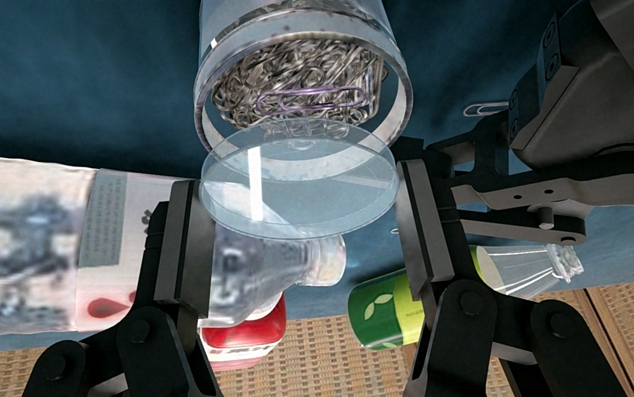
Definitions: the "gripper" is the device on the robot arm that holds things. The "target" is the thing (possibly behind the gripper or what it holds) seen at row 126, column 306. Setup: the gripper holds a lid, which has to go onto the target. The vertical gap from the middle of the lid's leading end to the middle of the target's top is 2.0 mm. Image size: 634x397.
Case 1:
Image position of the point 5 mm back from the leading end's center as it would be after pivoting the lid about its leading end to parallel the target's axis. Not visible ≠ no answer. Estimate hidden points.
[301, 195]
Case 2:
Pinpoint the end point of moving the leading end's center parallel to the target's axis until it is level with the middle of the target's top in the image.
[299, 177]
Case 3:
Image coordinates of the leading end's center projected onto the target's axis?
[307, 132]
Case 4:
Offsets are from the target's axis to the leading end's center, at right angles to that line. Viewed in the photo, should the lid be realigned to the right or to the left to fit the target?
Right
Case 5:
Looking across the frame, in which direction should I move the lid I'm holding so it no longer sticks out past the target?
To the right.
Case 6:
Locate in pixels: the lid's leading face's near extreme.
[289, 117]
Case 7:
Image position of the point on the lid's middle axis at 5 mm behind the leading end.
[300, 195]
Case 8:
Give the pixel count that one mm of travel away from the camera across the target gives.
2.5
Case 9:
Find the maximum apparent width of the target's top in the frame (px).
218 px
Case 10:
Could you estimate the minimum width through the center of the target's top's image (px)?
151 px
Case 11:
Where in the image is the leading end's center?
[300, 182]
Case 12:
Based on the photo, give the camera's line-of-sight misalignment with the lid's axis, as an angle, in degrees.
58°
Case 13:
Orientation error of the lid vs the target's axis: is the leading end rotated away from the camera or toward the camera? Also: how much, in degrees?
Away, 1°
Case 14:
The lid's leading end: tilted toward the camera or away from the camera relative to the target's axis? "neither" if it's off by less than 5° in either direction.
neither
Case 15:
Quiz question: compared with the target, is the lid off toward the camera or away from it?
Away from it
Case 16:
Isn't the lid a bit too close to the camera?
No
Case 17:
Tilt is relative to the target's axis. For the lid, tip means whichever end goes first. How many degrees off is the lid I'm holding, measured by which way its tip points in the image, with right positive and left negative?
3°
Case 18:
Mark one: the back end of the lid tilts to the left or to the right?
left
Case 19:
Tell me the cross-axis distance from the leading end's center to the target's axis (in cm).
2.5 cm
